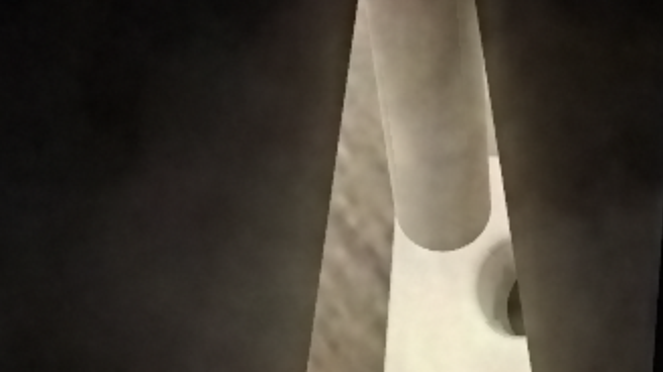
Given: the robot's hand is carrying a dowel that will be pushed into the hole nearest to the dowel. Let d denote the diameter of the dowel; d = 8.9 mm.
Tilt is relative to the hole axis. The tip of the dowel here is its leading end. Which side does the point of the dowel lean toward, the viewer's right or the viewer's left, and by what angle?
The viewer's left, 14°

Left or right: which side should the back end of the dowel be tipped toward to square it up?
Left

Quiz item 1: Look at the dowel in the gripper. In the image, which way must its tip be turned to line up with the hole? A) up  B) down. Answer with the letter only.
A

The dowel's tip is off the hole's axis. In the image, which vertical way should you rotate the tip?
Up

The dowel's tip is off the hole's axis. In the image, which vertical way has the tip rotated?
Down

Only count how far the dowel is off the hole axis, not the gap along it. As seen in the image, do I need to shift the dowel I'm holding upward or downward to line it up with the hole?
downward
